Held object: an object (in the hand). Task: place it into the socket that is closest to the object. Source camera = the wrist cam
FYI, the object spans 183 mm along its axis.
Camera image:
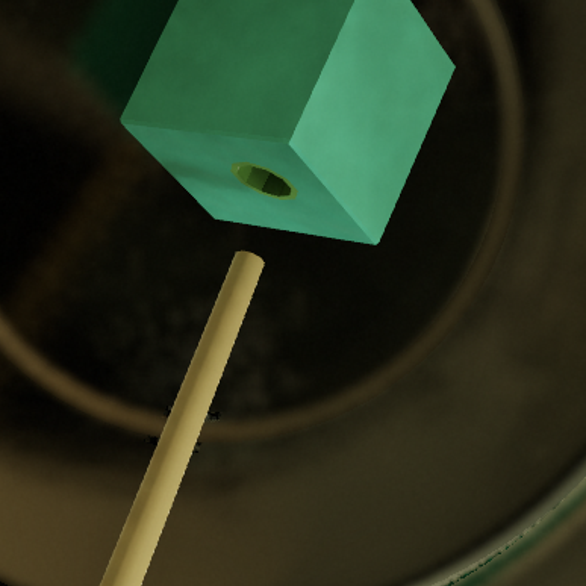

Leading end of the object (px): x=249, y=259
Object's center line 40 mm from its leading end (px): x=146, y=519
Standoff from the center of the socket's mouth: 11.7 mm
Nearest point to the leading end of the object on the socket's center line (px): x=230, y=253
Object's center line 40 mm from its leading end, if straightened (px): x=129, y=521
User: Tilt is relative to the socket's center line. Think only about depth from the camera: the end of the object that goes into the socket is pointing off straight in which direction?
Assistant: Away from the camera
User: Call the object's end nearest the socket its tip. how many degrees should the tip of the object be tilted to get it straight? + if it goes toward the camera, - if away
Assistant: +8°
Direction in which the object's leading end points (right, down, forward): [0.35, -0.86, 0.38]
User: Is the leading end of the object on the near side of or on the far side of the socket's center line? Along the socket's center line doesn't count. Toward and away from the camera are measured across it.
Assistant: Near side
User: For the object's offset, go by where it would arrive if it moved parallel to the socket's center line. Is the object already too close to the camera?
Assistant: Yes
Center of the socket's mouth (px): x=264, y=181
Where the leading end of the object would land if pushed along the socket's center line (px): x=282, y=187
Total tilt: 8 degrees
